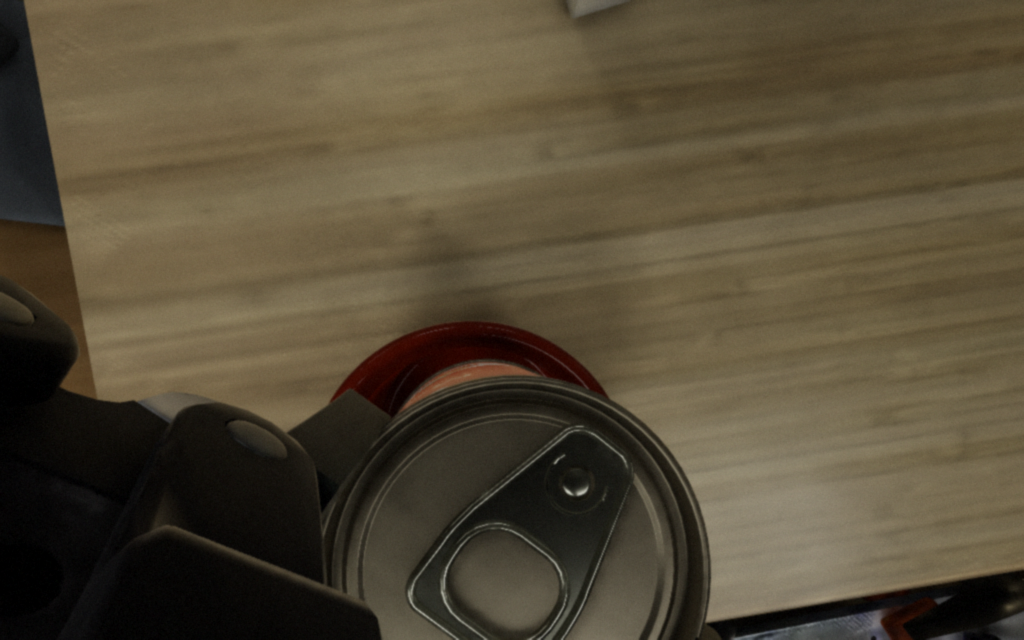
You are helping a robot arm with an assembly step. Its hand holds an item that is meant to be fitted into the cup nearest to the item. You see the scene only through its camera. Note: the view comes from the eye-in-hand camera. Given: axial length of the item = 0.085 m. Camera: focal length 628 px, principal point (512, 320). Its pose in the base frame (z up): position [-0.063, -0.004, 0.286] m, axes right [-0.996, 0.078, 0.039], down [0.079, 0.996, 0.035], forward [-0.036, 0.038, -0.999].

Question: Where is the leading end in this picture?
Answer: (486, 458)

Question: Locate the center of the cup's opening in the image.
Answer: (471, 485)

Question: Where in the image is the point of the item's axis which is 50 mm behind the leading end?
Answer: (498, 507)

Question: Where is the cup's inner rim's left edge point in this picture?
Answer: (321, 479)

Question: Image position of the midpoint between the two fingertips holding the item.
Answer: (496, 556)

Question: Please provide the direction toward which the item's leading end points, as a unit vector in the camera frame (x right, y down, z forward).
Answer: [-0.09, 0.03, 1.00]

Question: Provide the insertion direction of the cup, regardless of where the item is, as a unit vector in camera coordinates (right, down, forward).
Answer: [-0.04, -0.04, 1.00]

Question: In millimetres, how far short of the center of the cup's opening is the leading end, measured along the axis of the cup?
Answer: 8.5 mm

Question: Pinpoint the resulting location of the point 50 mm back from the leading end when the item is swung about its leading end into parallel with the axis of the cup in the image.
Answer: (486, 526)

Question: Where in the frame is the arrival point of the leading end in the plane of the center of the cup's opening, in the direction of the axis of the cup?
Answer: (486, 451)

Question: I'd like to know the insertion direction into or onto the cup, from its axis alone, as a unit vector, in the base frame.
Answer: [0.00, 0.00, -1.00]

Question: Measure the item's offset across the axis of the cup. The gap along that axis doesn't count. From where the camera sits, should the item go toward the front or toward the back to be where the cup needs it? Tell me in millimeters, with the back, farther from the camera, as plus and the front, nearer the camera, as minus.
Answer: +9.8 mm

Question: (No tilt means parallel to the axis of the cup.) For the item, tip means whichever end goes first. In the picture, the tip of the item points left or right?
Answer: left

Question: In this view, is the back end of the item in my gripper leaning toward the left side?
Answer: No

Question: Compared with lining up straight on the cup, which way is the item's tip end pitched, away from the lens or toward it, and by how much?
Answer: Away from the lens, 4°

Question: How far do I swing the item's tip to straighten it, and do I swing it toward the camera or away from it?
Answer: 4°, toward the camera

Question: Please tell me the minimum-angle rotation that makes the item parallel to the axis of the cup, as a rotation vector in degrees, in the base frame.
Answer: [-4, 3, 0]

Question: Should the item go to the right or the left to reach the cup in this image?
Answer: The left

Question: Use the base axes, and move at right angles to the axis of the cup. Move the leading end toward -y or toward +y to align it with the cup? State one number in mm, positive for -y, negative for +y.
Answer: -9.3

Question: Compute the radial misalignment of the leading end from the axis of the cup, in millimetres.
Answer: 10.6 mm
